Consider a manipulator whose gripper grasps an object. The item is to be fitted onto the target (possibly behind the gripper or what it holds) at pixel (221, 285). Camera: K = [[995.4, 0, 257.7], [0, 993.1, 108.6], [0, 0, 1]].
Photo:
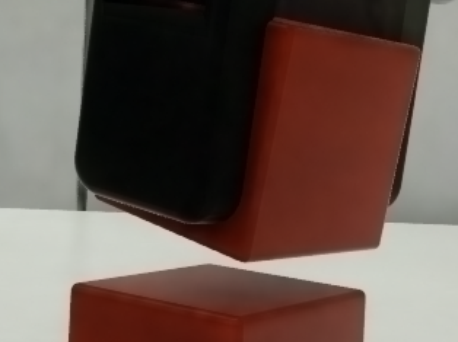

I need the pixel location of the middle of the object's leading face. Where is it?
[237, 225]
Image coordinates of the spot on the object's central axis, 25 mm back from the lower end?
[277, 23]
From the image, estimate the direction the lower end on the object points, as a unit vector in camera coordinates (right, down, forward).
[-0.19, 0.98, 0.11]
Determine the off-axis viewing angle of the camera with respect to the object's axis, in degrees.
77.1°
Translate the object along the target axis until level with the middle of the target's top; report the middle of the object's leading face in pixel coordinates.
[234, 282]
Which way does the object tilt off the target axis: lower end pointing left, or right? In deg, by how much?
Left, 8.1°
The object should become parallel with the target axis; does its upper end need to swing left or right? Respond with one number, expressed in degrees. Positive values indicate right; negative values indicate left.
-8.1
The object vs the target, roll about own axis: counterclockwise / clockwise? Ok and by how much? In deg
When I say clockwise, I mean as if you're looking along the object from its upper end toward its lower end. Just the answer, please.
Clockwise, 4.0°
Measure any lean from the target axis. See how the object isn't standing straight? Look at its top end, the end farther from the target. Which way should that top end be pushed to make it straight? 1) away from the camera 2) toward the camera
1
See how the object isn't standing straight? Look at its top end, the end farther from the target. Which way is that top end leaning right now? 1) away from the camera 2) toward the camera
2
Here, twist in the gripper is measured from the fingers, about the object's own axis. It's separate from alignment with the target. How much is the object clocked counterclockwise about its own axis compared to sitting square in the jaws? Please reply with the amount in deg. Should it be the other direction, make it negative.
2.2
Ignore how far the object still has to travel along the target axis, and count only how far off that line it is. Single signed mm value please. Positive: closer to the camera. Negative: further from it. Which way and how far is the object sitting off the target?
-2.5
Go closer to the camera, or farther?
Closer.
